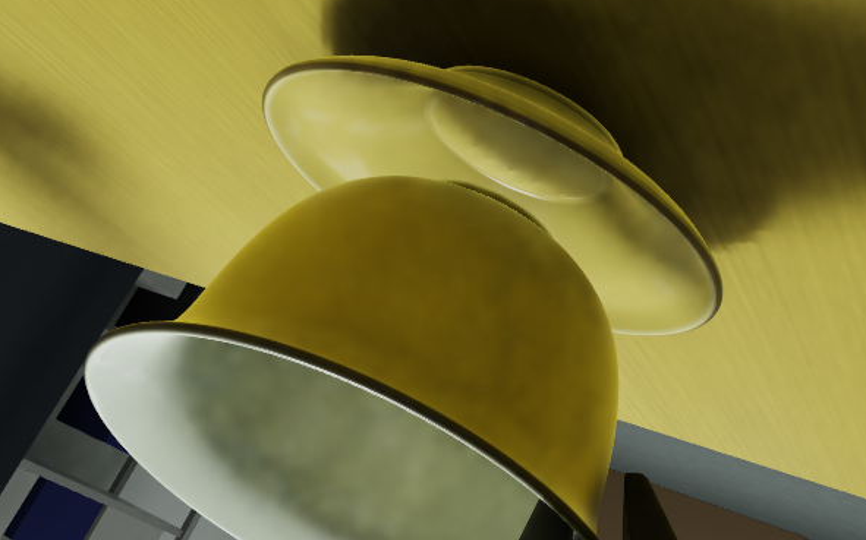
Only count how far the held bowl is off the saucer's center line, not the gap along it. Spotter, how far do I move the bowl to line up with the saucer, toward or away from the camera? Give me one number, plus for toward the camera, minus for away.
-4 mm
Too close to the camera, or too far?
Too close.
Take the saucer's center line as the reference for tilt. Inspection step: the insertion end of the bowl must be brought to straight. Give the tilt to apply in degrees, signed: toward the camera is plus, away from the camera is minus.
15°
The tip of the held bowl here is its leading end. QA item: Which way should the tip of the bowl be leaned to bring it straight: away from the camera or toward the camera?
The tip should be leaned 15° toward the camera.
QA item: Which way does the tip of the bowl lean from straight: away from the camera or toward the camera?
The tip leans 15° away from the camera.
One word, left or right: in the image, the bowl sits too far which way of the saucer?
right
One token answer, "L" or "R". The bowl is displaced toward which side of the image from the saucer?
R
